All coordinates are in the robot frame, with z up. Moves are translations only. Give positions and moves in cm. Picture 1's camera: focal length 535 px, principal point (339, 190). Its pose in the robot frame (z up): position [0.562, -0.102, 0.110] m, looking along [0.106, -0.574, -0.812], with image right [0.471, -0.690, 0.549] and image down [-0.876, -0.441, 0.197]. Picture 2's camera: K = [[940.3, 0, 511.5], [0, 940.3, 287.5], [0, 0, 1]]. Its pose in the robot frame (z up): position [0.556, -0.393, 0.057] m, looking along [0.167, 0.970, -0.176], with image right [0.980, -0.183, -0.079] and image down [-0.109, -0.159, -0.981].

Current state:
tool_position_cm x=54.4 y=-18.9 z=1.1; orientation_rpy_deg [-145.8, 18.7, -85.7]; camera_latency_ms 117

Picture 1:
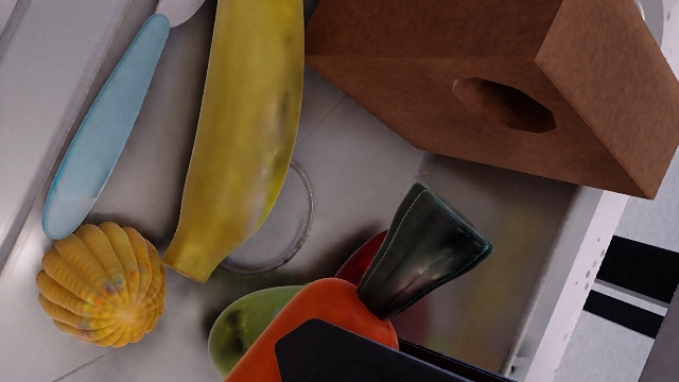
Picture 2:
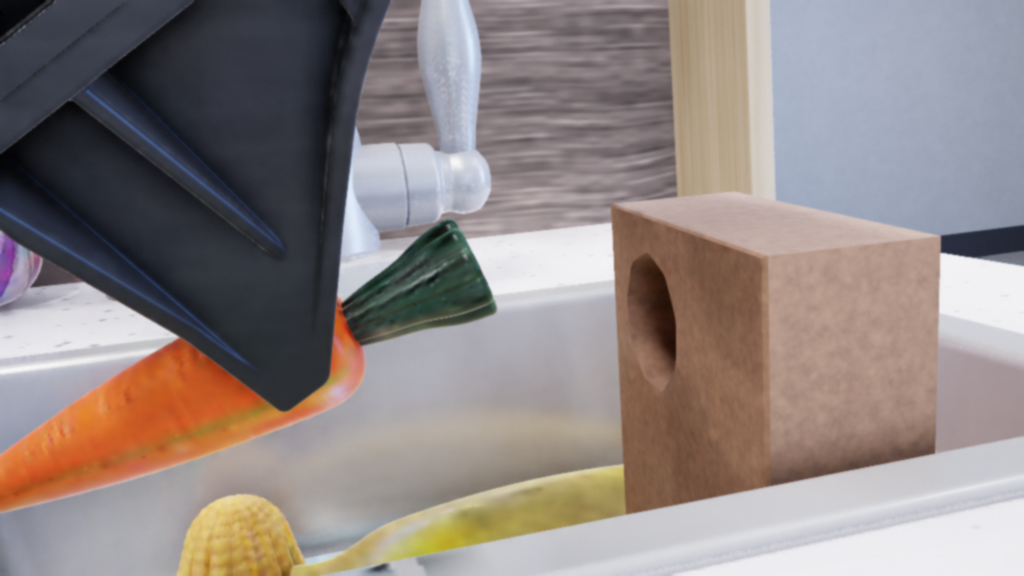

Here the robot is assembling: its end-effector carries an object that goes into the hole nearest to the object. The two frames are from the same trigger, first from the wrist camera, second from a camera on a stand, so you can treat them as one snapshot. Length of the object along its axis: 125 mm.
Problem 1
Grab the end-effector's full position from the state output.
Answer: x=54.4 y=-18.9 z=1.1
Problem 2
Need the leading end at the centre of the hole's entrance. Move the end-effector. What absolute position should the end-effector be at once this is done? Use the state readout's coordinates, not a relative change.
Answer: x=57.8 y=-20.1 z=-0.4
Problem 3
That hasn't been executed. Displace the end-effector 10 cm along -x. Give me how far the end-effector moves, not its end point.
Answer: x=-10.0 y=0.0 z=0.0
